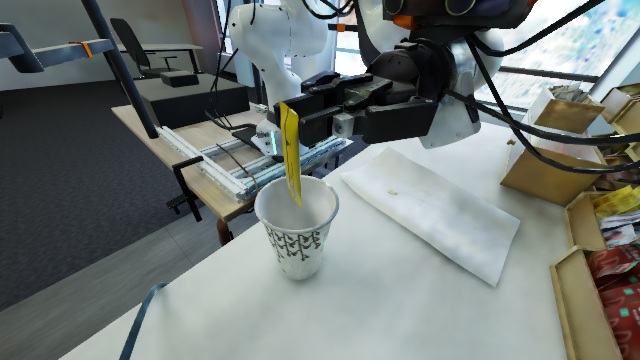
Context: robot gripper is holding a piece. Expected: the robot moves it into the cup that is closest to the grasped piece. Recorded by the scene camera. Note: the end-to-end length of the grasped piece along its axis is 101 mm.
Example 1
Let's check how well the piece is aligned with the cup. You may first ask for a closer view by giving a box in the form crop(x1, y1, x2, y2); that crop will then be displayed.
crop(210, 110, 410, 310)
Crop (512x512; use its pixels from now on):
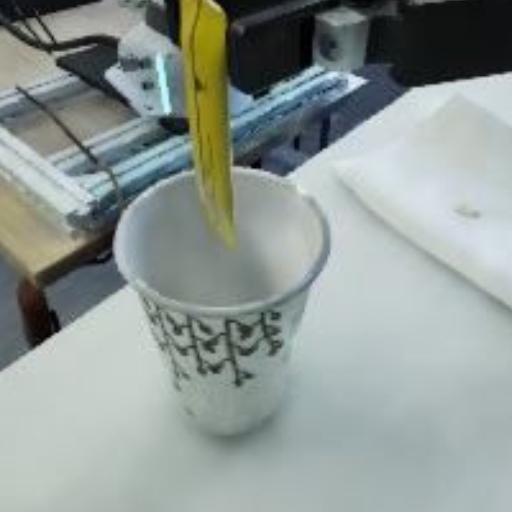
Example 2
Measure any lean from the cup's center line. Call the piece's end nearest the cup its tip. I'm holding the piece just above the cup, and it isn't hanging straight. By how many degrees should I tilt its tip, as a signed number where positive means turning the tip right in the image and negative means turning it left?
-2°
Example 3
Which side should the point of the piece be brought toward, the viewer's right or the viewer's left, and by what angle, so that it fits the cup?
The viewer's left, 2°
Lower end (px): (217, 232)
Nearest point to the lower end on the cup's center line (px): (224, 227)
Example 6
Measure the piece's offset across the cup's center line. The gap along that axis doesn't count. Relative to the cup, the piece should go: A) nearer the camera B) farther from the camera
B
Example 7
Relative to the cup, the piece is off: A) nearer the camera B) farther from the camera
A
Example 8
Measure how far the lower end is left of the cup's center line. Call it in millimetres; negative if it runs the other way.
3.2
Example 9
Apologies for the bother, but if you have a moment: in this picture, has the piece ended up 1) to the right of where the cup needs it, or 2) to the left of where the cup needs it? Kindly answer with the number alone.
2
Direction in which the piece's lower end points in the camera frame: [-0.02, 0.77, 0.64]
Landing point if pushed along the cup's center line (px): (217, 233)
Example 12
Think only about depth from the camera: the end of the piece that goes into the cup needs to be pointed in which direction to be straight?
Toward the camera
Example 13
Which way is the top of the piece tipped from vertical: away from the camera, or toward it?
toward
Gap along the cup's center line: 0.8 mm
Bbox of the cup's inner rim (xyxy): [123, 171, 322, 307]
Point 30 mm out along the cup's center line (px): (223, 170)
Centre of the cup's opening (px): (224, 228)
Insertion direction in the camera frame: [-0.05, 0.80, 0.60]
